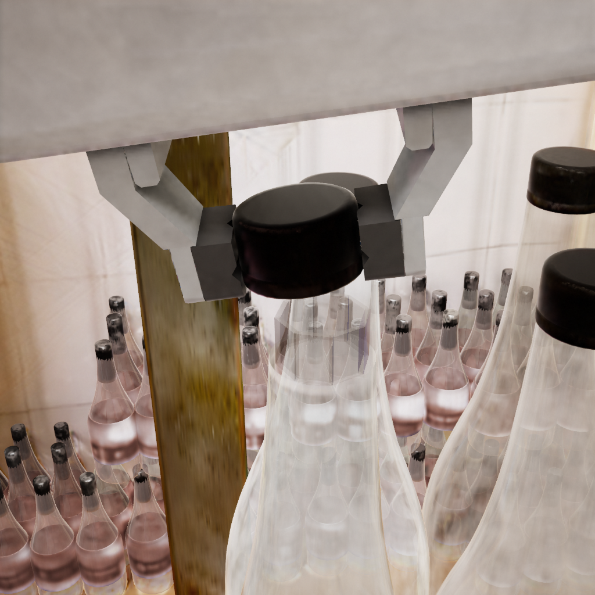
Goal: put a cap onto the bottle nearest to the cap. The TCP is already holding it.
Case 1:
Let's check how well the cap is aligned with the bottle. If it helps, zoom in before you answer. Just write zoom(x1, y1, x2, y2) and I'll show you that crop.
zoom(160, 150, 430, 420)
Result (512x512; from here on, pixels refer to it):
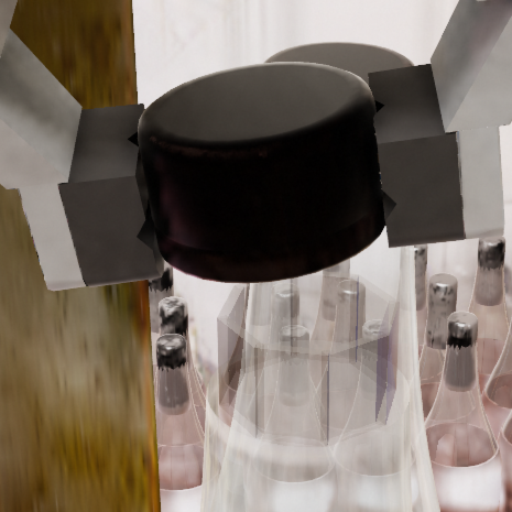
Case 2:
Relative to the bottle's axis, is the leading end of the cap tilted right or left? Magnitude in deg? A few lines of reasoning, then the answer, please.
Leading end at (272, 228)
10 mm back along its center line: (261, 157)
If it were straight, that would be at (271, 156)
The difference has a component of 10.2 px left
At about 7.96 px/mm, that's 10.2 / 7.96 = 1.3 mm
Its top leans asin(1.3 / 10) = 7° that way, so its leading end points right
Answer: 7 degrees right
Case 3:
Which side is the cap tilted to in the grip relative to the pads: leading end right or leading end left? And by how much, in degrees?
0 degrees
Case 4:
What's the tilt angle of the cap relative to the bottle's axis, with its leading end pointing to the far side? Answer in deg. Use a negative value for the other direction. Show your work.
If it were straight, the cap would be seen about 64° from end-on
It's seen about 64° from end-on
Its top leans 64 - 64 = 0°
Answer: 0
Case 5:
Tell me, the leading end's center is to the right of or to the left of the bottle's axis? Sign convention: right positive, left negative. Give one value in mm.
-4.8
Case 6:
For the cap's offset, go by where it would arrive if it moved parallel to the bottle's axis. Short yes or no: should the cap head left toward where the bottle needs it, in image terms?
No
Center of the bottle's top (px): (309, 309)
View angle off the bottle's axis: 61 degrees
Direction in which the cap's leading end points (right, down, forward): [0.14, 0.88, 0.46]
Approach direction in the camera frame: [0.01, 0.89, 0.46]
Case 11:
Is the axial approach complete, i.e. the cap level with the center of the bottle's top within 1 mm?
No
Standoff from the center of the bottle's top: 12.0 mm
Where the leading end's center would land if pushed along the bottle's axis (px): (273, 310)
